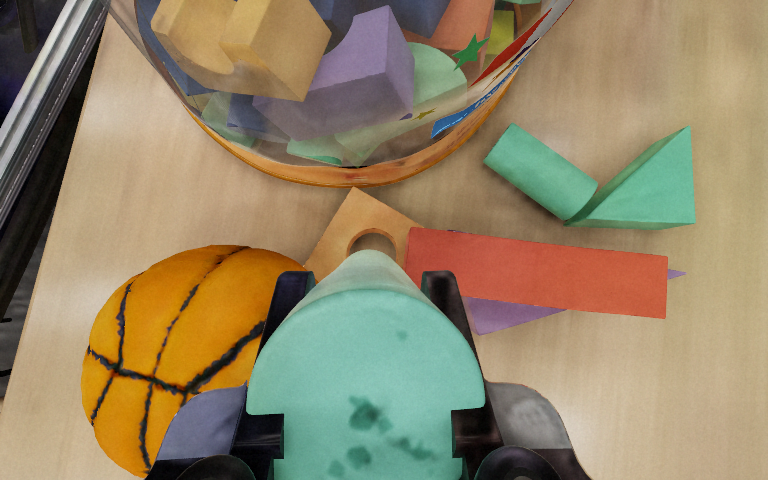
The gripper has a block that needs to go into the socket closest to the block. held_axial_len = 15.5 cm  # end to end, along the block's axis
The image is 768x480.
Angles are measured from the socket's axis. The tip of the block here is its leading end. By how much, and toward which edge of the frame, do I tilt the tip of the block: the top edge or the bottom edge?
7° toward the bottom edge
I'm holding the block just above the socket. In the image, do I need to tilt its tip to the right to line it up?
Yes
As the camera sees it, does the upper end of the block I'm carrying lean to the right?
Yes
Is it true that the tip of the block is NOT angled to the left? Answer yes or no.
no
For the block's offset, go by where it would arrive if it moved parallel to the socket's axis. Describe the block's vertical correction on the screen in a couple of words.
Move it up
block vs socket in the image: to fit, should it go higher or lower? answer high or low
high
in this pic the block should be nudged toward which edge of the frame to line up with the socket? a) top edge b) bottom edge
a
